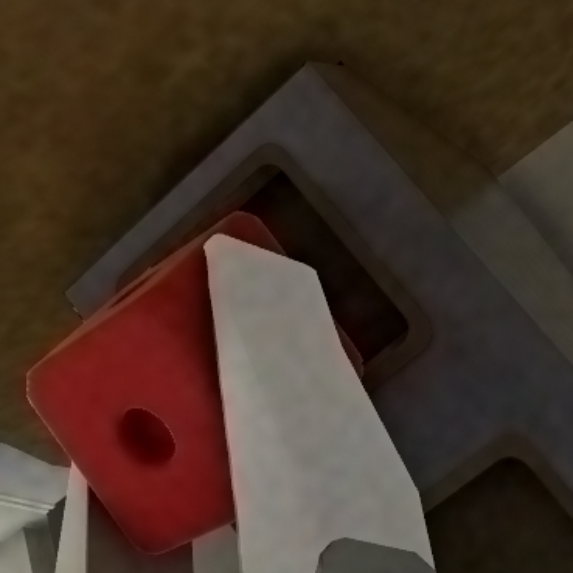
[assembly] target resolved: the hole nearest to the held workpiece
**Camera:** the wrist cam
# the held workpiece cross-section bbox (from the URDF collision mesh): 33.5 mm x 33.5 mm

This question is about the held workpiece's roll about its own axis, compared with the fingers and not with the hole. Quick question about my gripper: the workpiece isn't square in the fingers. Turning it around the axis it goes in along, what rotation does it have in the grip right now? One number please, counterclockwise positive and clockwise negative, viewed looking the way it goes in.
-9°
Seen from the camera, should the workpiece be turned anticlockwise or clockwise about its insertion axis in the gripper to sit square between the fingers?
Anticlockwise
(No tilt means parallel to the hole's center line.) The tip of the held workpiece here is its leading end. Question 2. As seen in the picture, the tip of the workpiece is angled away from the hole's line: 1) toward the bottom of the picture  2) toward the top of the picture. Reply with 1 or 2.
2
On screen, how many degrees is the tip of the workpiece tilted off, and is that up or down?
17°, up
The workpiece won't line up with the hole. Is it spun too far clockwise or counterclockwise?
It's spun 8° too far clockwise.
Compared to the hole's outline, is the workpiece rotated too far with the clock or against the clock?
with
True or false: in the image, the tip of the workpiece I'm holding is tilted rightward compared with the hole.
True
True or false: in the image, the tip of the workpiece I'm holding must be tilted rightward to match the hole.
False
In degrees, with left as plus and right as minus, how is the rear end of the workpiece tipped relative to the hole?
+5°
